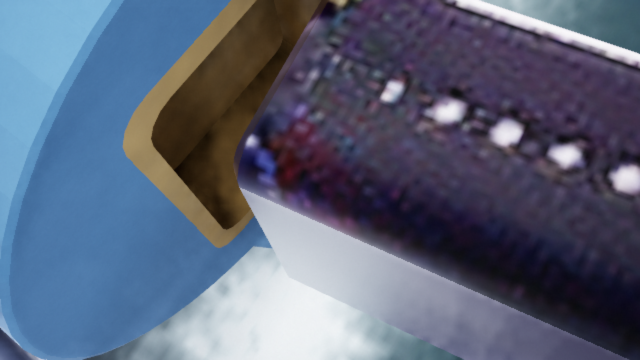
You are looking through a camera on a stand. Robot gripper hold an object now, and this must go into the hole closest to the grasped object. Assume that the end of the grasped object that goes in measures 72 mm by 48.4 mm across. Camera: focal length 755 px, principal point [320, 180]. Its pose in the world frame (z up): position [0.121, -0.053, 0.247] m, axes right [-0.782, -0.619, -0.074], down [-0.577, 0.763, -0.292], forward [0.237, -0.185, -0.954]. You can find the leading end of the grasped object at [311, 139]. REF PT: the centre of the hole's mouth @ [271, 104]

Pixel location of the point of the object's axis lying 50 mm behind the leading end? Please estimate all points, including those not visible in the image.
[531, 230]
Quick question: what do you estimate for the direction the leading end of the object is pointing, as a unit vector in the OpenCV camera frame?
[-0.89, -0.38, 0.27]
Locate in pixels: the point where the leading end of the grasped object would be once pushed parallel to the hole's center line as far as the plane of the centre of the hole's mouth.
[281, 118]
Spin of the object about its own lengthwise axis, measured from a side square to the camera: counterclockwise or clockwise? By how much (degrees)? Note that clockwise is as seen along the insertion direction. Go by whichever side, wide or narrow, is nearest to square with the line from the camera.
Clockwise, 21°
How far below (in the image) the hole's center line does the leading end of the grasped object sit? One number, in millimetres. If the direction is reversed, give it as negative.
1.2
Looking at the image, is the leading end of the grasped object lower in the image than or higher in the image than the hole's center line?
Lower
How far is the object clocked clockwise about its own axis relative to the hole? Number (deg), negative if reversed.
4
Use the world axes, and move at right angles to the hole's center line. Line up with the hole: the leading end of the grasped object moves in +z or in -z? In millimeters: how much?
+z, 10.0 mm
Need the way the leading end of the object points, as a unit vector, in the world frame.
[0.97, 0.21, -0.08]
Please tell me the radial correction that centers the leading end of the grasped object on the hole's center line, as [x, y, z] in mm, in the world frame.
[0.0, 1.1, 10.0]
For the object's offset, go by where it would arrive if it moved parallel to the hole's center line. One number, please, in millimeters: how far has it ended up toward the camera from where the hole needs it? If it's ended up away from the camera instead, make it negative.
-10.0 mm
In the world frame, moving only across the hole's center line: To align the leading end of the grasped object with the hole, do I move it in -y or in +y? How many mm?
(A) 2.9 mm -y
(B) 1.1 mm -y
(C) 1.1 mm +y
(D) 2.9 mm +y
C
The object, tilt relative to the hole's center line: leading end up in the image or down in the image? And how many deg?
Down, 13°
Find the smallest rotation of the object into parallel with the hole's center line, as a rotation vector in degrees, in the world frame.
[0, -4, -12]
